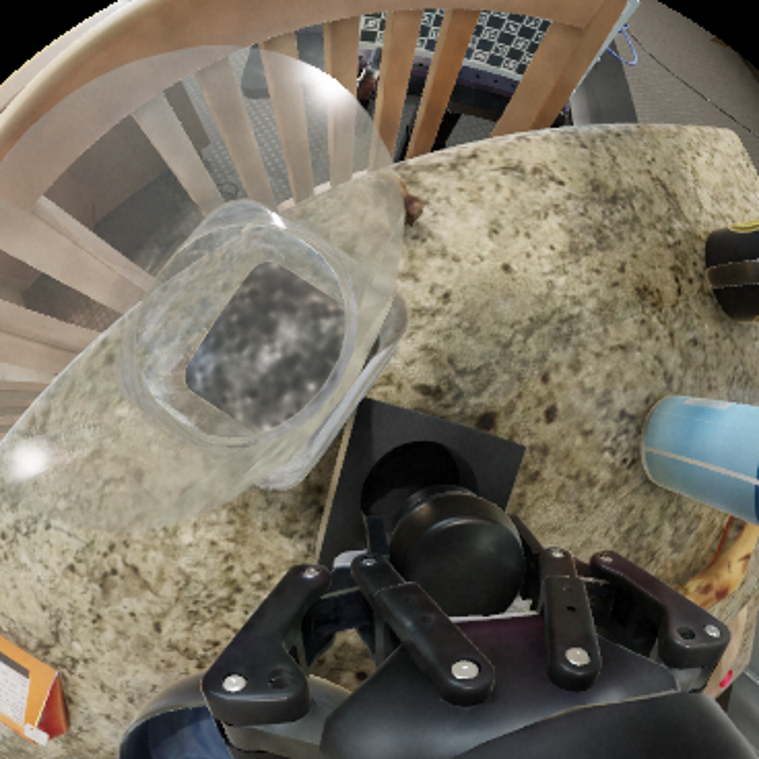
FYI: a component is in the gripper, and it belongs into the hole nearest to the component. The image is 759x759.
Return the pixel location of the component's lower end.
(442, 535)

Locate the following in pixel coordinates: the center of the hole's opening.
(421, 501)

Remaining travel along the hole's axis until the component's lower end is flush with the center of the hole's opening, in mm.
Hard to tell at this size: probably 0 to 7 mm. A closer look would help.

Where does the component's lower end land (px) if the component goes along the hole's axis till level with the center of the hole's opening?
(440, 532)

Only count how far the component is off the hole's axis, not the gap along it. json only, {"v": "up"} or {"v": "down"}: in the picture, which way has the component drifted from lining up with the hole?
{"v": "down"}

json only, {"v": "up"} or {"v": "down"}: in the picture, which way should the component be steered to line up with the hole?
{"v": "up"}

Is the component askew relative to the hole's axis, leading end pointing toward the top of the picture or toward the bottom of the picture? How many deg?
1° down

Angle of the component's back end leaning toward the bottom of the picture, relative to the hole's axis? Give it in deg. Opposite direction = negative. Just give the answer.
-1

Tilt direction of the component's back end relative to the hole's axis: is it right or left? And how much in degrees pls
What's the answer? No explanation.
6° left
